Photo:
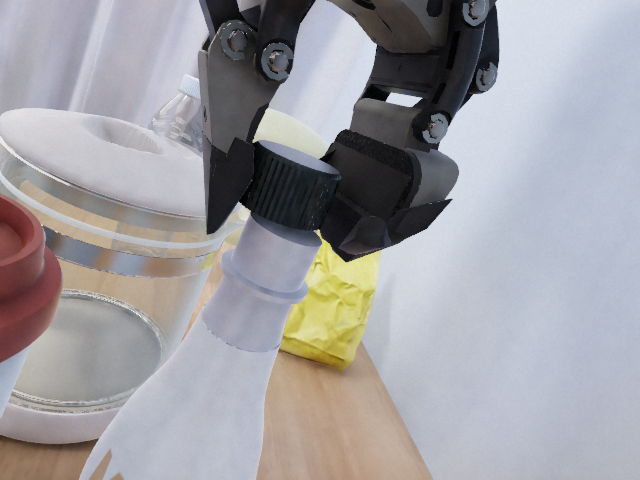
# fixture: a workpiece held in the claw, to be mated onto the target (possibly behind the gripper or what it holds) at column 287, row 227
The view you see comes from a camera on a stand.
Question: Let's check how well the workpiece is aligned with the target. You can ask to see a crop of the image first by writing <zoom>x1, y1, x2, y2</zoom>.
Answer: <zoom>210, 140, 360, 290</zoom>
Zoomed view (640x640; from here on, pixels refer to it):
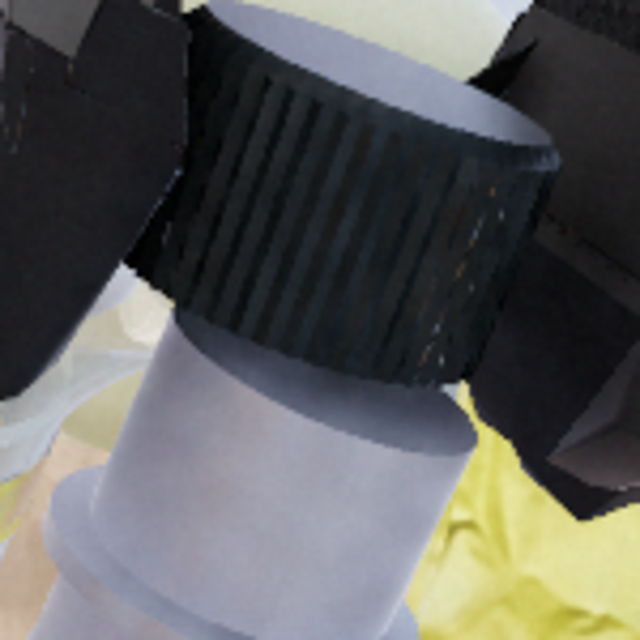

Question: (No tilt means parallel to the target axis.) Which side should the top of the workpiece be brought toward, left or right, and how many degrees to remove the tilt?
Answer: Right, 3°

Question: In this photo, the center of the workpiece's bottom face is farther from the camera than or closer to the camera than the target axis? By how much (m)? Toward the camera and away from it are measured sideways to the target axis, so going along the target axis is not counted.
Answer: 0.0057 m farther

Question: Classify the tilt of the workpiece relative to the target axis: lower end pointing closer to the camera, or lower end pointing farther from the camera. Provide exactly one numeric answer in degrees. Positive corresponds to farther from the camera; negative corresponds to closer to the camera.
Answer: 1
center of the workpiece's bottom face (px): (296, 298)
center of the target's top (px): (328, 371)
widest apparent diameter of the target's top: 331 px
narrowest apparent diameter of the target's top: 92 px
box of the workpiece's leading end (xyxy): [107, 216, 476, 388]
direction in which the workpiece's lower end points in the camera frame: [-0.37, 0.88, 0.30]
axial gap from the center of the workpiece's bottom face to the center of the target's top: 0.0028 m
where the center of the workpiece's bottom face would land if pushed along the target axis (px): (282, 328)
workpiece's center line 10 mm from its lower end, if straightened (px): (345, 186)
